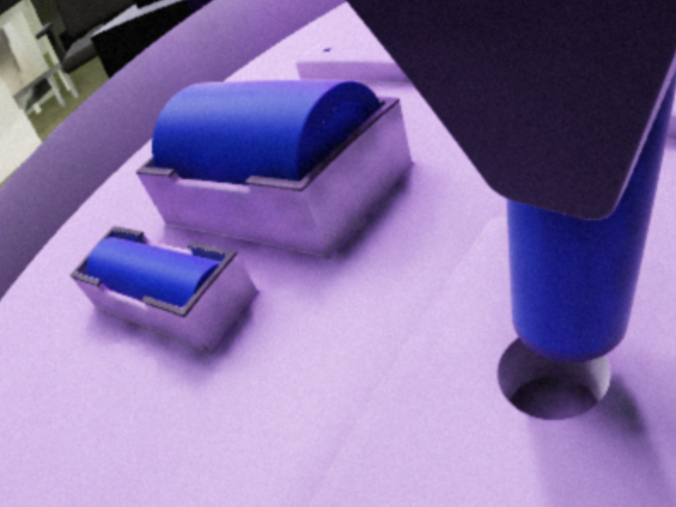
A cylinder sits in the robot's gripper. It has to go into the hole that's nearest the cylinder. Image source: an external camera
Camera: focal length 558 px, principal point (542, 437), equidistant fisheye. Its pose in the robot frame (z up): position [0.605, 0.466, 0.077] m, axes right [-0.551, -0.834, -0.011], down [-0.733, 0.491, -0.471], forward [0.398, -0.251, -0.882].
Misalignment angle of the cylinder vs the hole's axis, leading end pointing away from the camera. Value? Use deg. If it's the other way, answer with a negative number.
0

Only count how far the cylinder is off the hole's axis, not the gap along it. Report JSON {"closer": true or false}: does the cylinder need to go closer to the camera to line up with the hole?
{"closer": true}

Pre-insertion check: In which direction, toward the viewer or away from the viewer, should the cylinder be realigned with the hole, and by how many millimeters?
Toward the viewer, 2 mm

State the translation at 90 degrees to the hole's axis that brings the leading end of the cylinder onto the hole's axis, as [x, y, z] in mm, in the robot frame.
[-0.4, 2.9, 0.0]

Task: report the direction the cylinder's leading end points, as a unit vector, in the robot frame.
[0.01, 0.02, -1.00]

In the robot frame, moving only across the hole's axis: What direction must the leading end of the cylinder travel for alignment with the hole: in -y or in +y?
+y

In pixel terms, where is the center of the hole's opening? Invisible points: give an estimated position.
(553, 371)

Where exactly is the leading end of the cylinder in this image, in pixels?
(570, 317)

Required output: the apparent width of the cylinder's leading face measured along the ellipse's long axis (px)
116

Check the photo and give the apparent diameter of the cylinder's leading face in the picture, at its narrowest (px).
88

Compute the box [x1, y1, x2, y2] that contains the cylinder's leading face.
[511, 275, 628, 364]

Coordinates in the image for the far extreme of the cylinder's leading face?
(570, 275)

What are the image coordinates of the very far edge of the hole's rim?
(555, 327)

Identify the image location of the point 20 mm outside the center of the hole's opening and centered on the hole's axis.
(554, 277)

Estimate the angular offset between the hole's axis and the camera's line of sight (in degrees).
35

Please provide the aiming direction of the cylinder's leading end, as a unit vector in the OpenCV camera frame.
[-0.01, 0.47, 0.88]

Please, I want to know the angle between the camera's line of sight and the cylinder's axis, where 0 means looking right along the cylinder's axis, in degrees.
40

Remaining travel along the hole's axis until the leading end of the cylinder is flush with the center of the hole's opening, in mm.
10 mm

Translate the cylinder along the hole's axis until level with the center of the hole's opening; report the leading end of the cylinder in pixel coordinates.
(568, 360)

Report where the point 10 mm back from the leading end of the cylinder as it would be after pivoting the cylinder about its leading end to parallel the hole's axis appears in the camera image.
(572, 265)

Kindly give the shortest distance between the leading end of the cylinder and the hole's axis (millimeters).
3
